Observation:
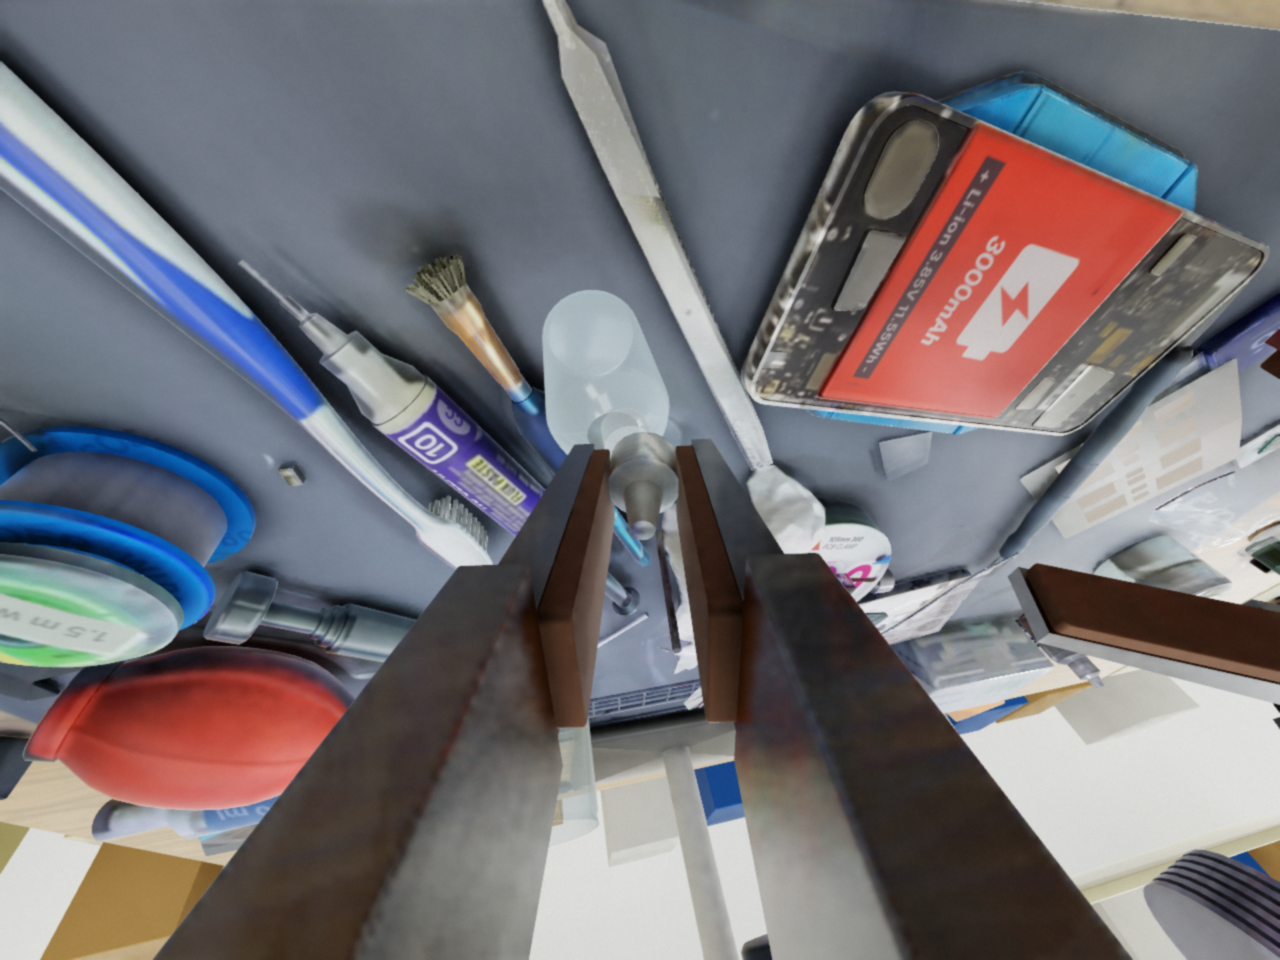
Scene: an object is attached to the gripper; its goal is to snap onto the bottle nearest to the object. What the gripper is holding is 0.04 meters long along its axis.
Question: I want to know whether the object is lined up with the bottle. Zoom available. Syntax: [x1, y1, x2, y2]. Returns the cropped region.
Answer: [530, 400, 770, 640]
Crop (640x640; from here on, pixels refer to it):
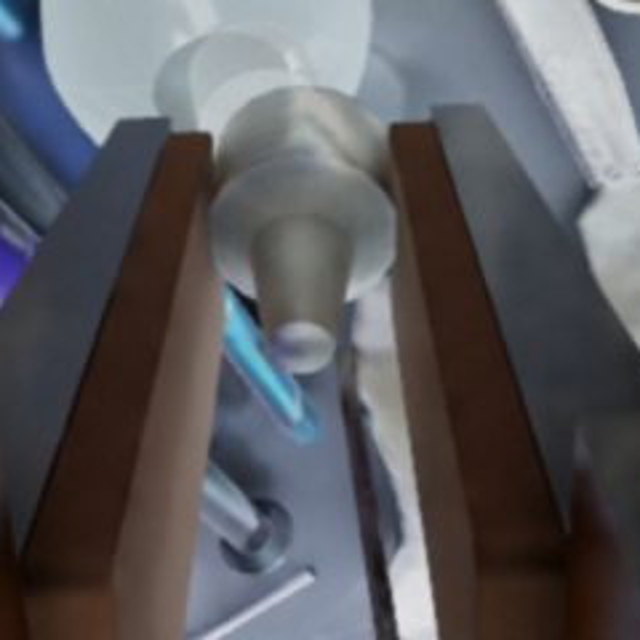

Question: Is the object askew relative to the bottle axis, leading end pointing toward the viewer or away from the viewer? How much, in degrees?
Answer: away, 10 degrees

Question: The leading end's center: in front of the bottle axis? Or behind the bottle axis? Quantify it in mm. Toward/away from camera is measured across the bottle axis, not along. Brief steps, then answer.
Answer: Leading end at (304,162), bottle at (262,121)
Gap along the axis ≈ 4.7 mm
Pushed straight on, it lands at (291,122)
Its miss has a component of 9.3 px away from the viewer
Scale that way ≈ 10.16 px/mm
Offset = 9.3 / 10.16 = 0.9 mm
Answer: behind, 0.9 mm

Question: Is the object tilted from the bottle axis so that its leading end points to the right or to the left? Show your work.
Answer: Leading end at (304,162)
30 mm back along its center line: (296,482)
If it were straight, that would be at (414,519)
The difference has a component of 101.2 px to the left
At about 18.84 px/mm, that's 101.2 / 18.84 = 5.4 mm
Its back end leans asin(5.4 / 30) = 10° that way, so its leading end points to the right
Answer: right

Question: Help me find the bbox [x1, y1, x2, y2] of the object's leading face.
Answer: [215, 85, 392, 232]

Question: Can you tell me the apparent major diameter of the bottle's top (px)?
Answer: 129 px

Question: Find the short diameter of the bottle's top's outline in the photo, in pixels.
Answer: 99 px

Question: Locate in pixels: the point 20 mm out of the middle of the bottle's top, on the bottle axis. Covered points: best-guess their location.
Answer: (318,319)

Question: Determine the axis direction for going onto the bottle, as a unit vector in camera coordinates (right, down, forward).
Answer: [-0.19, -0.68, 0.71]

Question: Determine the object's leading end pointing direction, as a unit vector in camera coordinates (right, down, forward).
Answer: [0.02, -0.59, 0.81]
